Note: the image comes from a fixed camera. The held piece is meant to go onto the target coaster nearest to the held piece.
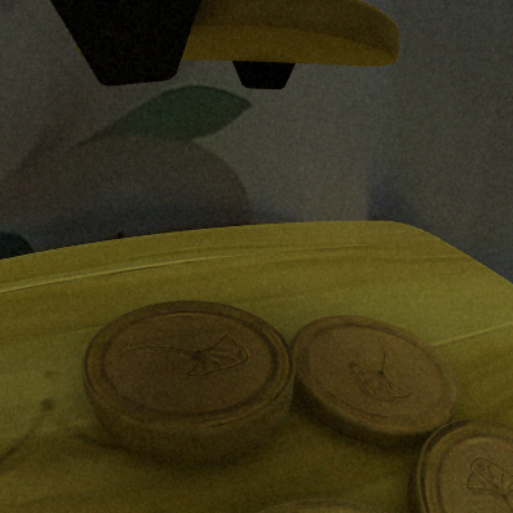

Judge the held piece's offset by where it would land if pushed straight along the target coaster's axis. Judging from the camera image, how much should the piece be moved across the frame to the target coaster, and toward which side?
14 mm toward the left
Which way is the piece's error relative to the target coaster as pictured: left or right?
Right
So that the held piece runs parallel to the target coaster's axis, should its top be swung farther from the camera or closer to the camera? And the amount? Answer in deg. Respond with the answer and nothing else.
0 deg
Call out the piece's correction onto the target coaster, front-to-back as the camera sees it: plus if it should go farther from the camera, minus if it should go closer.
+7 mm
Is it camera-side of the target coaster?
Yes.
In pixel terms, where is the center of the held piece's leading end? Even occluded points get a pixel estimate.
(237, 49)
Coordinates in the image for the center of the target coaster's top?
(188, 351)
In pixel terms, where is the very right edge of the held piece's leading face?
(385, 66)
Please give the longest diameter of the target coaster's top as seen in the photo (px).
214
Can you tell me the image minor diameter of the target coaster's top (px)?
132
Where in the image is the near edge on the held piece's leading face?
(252, 24)
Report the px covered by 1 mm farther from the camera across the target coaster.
1.6
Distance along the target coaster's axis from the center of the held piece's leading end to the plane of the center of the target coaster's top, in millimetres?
101 mm
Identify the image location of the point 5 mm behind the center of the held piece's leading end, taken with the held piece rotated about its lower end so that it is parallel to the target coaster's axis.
(237, 31)
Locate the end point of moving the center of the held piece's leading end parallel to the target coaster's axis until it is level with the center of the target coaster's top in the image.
(226, 364)
